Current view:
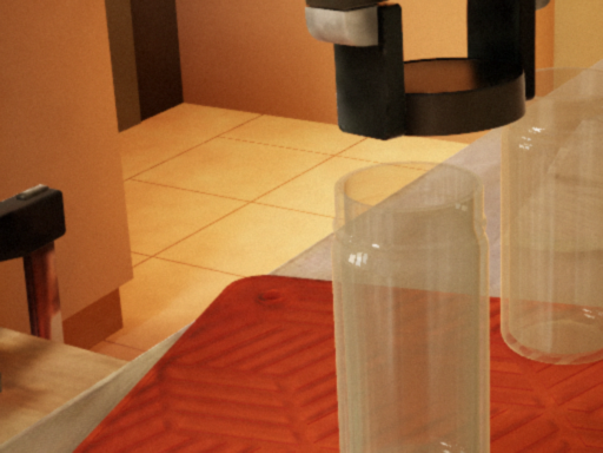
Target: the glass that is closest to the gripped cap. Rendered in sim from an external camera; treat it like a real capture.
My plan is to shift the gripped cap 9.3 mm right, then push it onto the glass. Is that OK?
Not yet. That move goes the wrong way. Swing the gripped cap's upper end 4 deg to the near side, pivoting on its lower end. Shift the gripped cap 9.3 mm left. Then slide it straight on.
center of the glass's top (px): (408, 185)
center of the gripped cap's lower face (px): (438, 115)
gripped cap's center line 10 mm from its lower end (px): (437, 81)
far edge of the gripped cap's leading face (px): (437, 96)
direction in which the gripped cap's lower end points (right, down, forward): [0.08, 0.95, 0.29]
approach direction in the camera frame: [0.05, 0.93, 0.36]
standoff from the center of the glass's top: 21.4 mm
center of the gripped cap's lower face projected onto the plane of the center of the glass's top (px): (439, 184)
